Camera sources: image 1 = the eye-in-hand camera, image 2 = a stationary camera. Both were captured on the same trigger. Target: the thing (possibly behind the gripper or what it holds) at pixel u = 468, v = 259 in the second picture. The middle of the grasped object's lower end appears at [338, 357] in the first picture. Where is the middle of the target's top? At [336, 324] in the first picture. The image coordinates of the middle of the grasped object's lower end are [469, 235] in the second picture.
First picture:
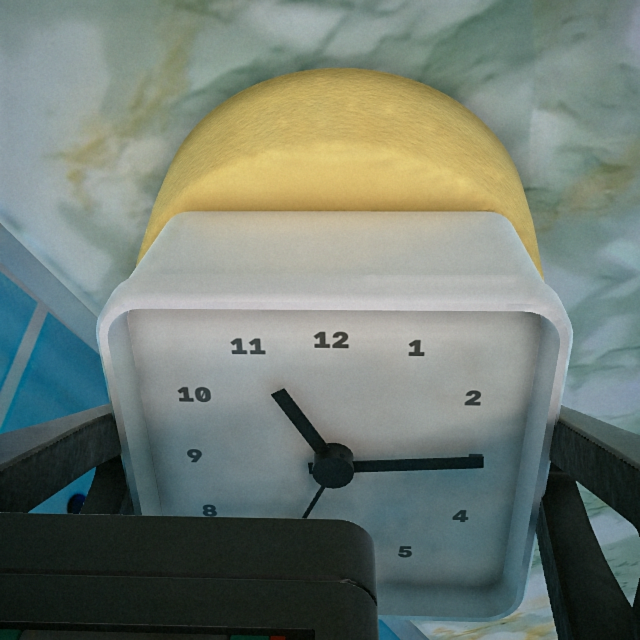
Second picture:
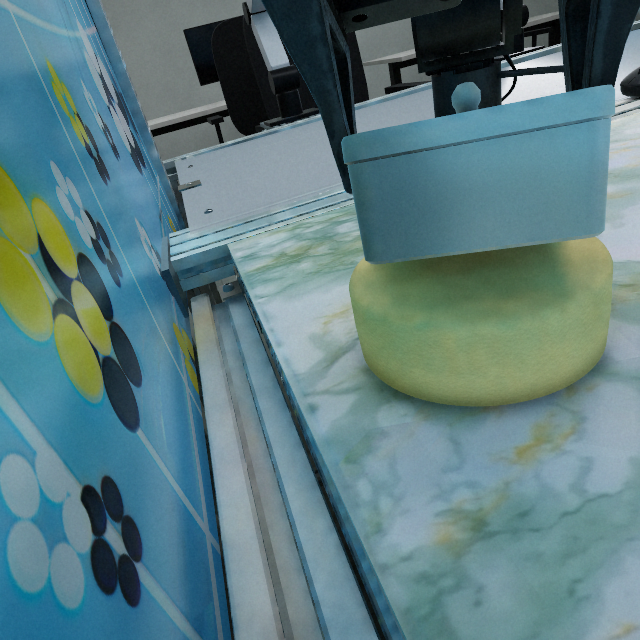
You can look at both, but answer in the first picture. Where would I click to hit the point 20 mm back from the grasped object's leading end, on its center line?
[336, 409]
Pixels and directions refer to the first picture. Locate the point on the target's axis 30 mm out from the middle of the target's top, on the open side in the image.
[331, 420]
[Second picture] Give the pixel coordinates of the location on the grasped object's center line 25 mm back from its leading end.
[464, 171]
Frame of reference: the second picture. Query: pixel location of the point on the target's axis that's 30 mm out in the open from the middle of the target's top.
[463, 187]
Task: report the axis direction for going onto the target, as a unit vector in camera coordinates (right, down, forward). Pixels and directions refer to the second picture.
[0.22, 0.85, 0.48]
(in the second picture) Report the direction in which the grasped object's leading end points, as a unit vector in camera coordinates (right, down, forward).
[0.16, 0.95, 0.28]
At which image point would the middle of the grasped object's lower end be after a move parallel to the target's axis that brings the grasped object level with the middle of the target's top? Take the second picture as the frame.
[471, 259]
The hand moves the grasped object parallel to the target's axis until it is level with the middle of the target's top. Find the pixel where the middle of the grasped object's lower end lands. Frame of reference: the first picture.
[340, 326]
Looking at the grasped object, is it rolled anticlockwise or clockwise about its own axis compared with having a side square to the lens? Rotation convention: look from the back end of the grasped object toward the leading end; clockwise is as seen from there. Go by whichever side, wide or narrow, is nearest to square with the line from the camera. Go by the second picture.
anticlockwise
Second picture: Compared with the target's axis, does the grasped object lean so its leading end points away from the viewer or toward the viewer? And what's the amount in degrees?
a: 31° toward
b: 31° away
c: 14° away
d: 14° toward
d
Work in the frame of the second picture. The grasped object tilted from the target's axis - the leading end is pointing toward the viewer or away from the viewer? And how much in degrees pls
toward, 14°
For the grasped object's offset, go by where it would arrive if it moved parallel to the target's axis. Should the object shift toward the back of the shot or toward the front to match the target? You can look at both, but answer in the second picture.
Toward the back
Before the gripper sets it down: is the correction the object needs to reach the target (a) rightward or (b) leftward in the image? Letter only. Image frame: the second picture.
b
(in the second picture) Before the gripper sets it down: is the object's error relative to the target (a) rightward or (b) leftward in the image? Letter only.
a
